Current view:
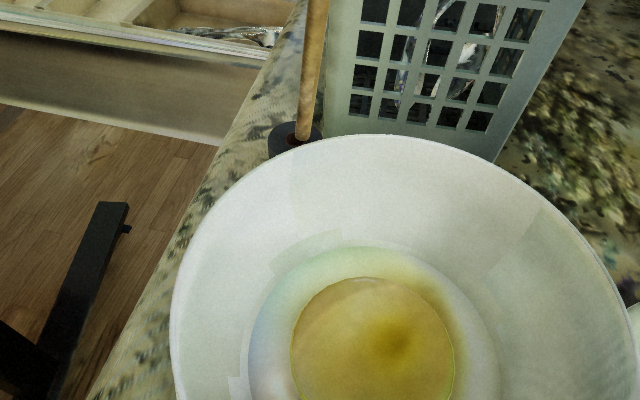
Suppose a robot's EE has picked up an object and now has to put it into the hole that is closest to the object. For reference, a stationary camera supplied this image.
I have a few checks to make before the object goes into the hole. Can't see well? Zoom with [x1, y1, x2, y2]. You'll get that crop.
[210, 90, 370, 250]
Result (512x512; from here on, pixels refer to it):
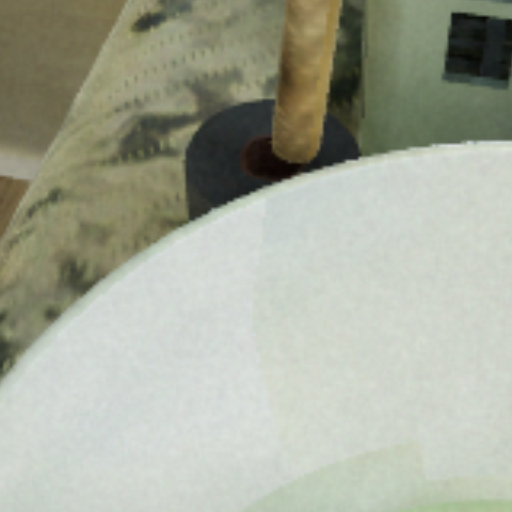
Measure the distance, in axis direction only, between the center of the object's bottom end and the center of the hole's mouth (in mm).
10 mm
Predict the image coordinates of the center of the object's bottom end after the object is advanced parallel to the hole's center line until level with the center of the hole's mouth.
(294, 211)
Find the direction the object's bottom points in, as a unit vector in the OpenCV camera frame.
[-0.11, 0.46, 0.88]
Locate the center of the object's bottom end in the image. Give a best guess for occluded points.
(295, 146)
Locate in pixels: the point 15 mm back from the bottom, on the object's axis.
(306, 55)
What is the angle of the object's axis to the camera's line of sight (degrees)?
37°
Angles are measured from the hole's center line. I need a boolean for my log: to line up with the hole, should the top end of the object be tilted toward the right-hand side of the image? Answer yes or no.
no
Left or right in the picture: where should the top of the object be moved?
Left
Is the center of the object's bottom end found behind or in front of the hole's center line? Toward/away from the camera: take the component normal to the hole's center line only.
In front
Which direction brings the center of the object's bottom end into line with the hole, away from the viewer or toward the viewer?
Away
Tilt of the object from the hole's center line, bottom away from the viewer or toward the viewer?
Away
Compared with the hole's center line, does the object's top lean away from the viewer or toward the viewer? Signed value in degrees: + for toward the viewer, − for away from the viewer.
+11
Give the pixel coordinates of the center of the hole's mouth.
(273, 157)
